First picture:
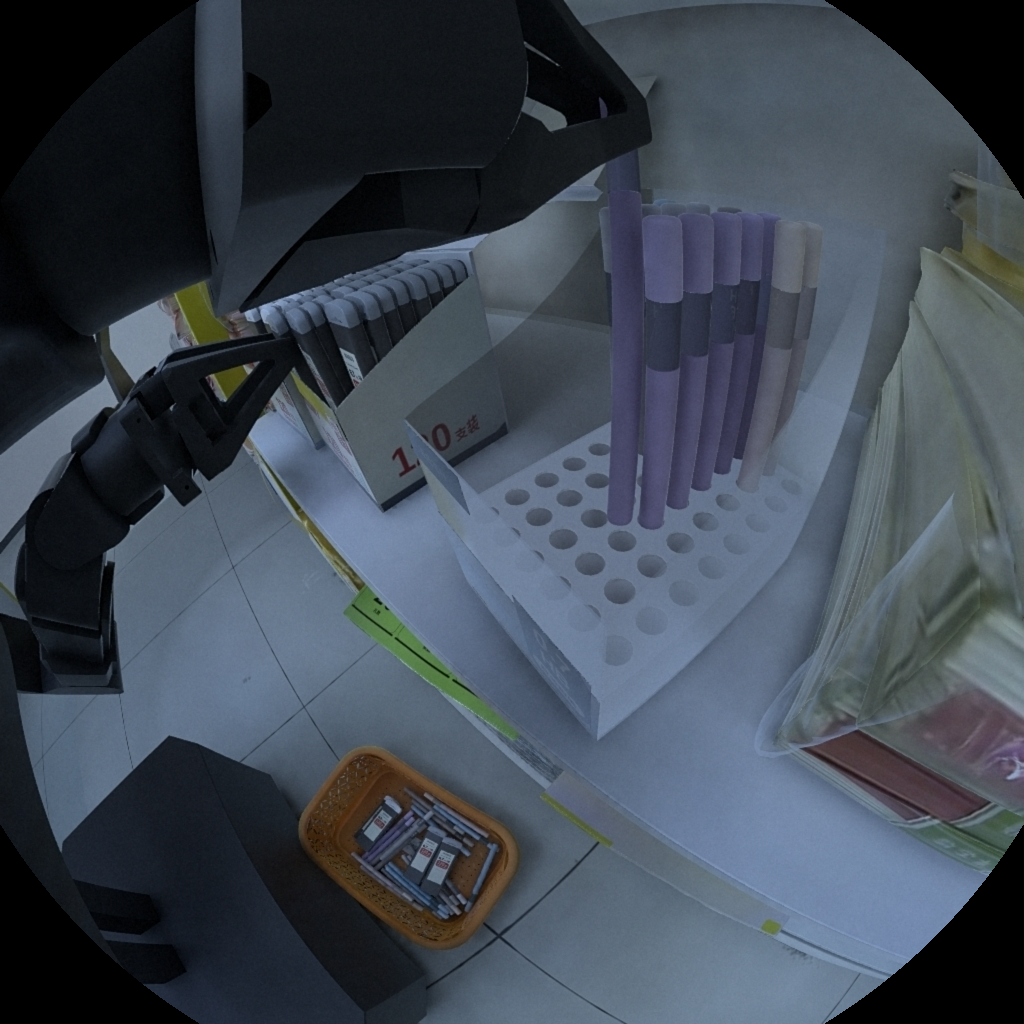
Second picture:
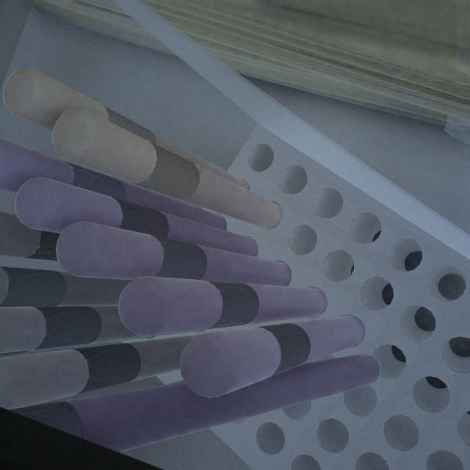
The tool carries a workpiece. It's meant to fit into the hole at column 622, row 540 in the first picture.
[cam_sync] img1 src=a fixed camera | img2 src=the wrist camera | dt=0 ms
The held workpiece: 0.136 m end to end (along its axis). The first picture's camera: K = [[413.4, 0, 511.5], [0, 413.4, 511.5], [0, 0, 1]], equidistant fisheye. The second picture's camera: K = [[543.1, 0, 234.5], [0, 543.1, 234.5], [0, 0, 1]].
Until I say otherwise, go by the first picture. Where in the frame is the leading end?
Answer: (619, 520)

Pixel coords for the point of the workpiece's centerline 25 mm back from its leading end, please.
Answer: (624, 449)

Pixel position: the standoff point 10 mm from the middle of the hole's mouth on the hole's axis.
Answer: (623, 519)

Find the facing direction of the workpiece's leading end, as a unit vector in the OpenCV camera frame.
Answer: [0.06, 0.85, 0.52]

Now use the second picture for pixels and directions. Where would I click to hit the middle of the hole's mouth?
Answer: (388, 361)

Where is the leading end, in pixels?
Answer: (367, 369)

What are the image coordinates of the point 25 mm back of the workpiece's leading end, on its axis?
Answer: (323, 378)

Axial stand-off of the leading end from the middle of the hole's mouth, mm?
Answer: 3 mm

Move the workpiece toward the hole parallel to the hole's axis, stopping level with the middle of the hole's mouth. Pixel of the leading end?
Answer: (369, 367)

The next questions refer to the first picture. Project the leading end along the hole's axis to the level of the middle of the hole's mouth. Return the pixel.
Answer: (619, 527)

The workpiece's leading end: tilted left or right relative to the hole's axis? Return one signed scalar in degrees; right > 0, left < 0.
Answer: -2.3

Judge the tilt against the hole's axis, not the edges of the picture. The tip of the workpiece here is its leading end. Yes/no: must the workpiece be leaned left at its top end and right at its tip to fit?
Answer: yes

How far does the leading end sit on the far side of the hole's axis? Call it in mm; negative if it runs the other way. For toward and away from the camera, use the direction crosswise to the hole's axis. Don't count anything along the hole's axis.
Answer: +6

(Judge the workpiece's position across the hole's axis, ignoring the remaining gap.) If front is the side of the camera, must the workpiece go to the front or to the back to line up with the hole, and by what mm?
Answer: To the front, 6 mm.

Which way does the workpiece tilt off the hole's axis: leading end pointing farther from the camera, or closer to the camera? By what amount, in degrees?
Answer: 14.8 degrees closer

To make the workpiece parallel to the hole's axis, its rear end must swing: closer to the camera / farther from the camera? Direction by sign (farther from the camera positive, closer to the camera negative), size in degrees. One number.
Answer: -14.8

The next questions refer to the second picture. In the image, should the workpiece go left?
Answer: No

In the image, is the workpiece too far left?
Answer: Yes

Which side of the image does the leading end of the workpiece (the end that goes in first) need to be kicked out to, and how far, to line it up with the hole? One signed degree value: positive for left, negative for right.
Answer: 15.0°
